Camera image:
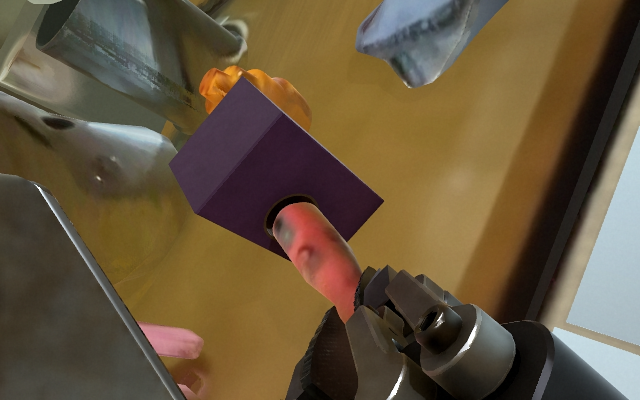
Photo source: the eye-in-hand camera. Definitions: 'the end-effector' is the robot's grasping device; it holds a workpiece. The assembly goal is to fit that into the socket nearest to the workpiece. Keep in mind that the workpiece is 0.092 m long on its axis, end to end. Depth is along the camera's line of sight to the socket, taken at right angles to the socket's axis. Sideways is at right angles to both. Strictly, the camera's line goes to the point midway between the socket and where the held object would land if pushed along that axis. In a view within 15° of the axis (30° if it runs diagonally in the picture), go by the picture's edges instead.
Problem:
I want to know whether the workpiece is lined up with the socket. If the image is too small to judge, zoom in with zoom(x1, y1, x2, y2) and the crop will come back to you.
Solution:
zoom(230, 130, 420, 320)
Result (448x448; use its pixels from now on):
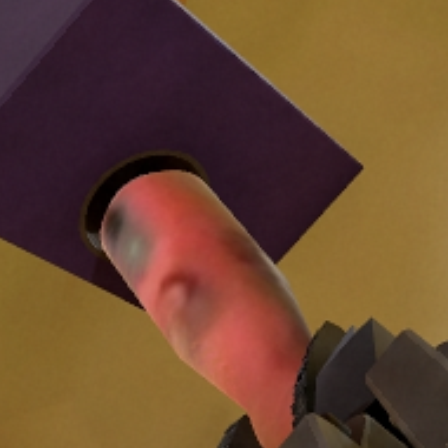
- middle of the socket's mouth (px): (147, 207)
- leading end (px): (146, 205)
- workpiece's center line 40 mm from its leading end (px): (256, 350)
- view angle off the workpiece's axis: 46°
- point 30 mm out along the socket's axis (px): (226, 306)
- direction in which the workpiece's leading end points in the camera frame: [-0.48, -0.55, 0.69]
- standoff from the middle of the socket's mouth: 3.2 mm
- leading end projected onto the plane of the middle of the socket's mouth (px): (139, 196)
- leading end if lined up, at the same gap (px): (154, 217)
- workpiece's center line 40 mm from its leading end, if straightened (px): (259, 346)
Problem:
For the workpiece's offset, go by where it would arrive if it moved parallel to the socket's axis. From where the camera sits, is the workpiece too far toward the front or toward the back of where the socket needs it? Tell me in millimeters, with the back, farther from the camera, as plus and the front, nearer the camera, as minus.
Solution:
-3.7 mm
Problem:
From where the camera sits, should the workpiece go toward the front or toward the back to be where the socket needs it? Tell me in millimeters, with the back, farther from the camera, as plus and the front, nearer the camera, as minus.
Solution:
+3.7 mm
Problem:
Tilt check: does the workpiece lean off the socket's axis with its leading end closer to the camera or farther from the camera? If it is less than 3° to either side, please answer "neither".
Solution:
neither
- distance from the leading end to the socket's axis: 3.8 mm
